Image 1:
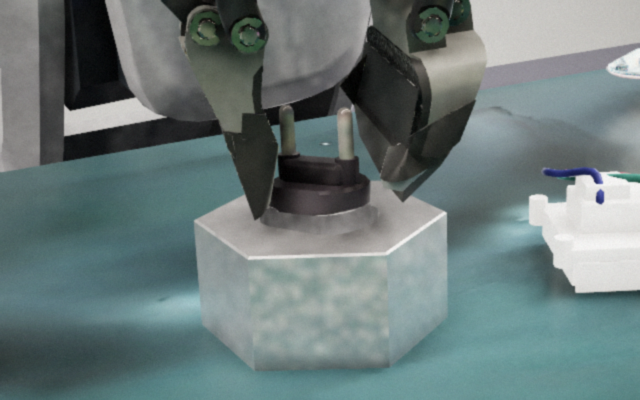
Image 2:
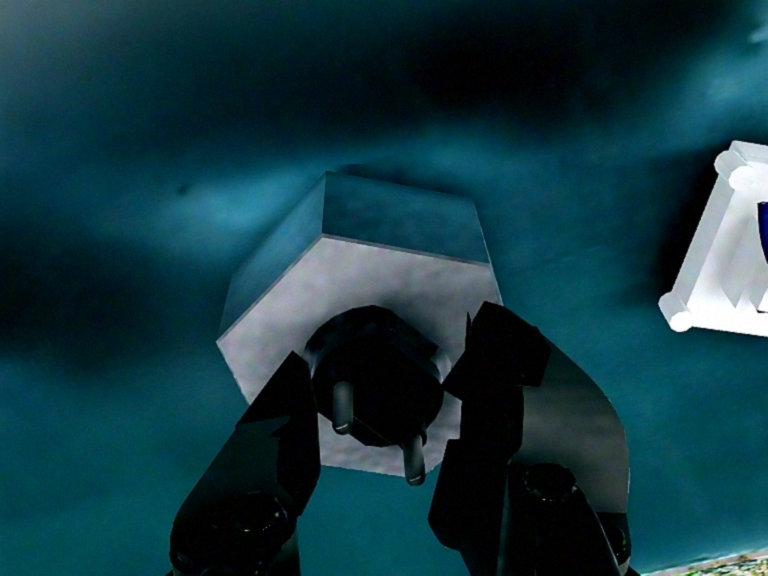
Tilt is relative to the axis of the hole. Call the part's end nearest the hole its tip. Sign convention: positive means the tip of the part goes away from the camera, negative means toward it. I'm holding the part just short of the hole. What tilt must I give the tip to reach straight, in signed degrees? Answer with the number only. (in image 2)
-4
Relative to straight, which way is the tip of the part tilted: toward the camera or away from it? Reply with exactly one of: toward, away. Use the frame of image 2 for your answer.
away
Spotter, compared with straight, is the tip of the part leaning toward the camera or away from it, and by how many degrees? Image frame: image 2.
Away from the camera, 4°
